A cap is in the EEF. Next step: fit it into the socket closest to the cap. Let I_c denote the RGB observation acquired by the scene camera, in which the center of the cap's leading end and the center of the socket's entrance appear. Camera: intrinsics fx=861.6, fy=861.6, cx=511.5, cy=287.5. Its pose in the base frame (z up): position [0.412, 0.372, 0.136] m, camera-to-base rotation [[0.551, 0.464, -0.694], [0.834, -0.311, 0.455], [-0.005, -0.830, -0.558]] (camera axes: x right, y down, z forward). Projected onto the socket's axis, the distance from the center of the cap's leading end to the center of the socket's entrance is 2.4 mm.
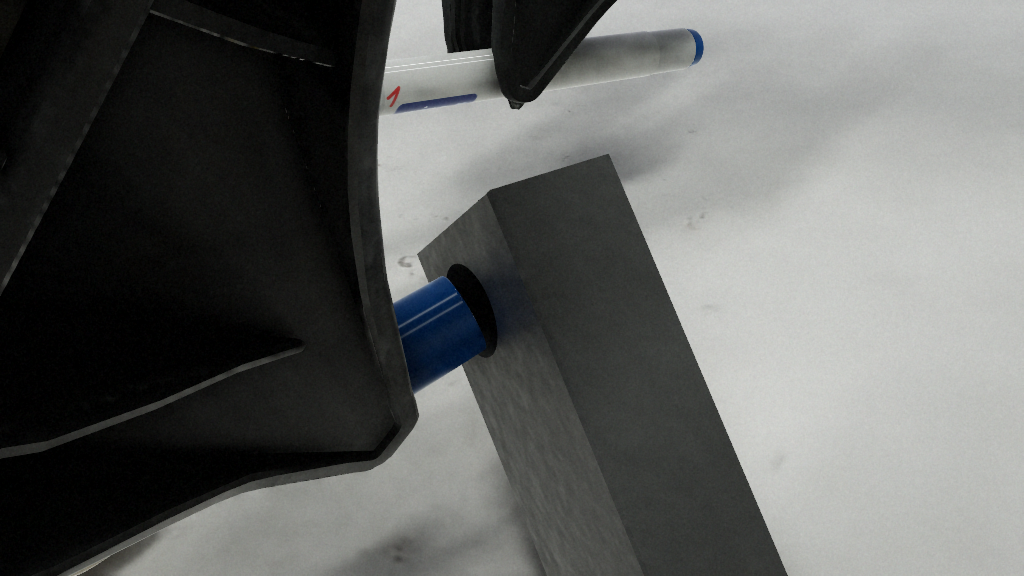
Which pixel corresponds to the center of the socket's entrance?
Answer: (470, 311)
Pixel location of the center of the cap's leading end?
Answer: (465, 311)
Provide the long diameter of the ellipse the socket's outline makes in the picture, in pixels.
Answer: 99
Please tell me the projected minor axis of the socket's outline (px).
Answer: 41
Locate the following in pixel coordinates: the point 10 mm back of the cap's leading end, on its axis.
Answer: (412, 342)
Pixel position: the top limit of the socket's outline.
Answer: (453, 264)
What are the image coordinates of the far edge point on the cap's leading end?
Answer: (459, 312)
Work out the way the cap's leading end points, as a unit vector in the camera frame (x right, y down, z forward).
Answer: [0.85, -0.49, 0.19]
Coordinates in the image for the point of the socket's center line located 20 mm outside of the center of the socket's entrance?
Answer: (362, 351)
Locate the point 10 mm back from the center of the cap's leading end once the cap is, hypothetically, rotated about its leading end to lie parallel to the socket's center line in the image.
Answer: (411, 332)
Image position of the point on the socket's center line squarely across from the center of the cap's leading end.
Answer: (458, 315)
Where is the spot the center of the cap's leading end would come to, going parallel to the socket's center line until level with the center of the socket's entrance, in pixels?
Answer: (477, 307)
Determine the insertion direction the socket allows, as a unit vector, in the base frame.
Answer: [0.00, 1.00, 0.00]
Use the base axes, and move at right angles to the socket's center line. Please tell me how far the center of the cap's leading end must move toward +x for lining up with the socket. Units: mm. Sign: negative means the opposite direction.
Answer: -2.4
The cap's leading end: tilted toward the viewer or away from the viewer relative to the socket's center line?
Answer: Toward
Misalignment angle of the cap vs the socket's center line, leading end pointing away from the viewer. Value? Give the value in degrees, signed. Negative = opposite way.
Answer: -16
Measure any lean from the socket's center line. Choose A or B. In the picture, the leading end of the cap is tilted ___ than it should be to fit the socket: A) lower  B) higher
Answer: B
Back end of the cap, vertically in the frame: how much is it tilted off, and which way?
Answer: 9°, down
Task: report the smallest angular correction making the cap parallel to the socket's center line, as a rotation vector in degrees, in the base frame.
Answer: [-17, 0, 6]
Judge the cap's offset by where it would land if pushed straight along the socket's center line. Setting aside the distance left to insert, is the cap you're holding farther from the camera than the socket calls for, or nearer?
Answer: Nearer
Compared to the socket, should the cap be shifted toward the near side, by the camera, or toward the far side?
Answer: Toward the far side, 3.2 mm.
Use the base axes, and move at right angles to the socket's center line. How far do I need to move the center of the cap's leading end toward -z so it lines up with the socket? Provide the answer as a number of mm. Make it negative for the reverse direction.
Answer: +2.2
